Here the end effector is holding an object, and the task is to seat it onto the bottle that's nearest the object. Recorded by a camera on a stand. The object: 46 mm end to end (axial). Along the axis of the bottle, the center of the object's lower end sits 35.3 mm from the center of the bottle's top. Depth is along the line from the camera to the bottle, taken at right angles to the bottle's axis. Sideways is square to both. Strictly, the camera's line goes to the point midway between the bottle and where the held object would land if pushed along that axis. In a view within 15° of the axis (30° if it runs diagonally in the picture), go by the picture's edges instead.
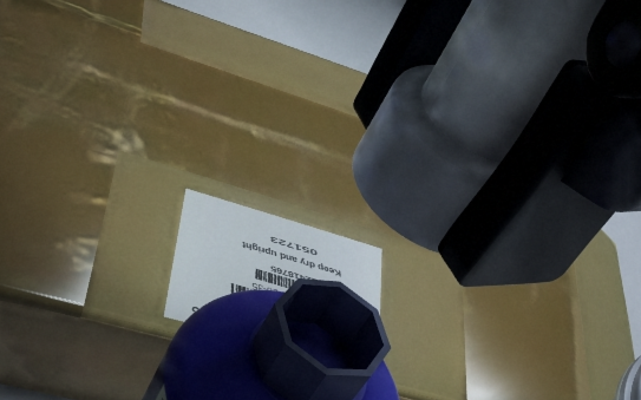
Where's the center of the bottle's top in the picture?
[333, 325]

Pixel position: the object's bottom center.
[434, 192]

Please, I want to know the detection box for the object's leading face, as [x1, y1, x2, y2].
[351, 130, 514, 260]

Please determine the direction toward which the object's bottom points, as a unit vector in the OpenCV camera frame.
[-0.34, 0.63, 0.69]

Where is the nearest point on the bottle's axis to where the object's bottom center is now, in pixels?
[423, 194]

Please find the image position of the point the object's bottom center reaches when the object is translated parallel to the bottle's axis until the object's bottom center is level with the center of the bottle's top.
[343, 322]

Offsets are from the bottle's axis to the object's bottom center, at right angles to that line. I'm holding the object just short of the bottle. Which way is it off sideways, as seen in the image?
Right.

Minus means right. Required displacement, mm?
1 mm

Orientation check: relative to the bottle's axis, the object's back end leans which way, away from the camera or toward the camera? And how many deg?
toward, 1 degree

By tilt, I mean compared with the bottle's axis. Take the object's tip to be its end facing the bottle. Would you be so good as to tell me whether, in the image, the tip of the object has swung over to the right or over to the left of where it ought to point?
It has swung 2° over to the right.

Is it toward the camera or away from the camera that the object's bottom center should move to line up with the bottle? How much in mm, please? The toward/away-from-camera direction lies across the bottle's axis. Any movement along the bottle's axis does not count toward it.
toward, 2 mm

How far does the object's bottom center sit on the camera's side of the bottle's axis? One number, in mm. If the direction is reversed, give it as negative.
-2
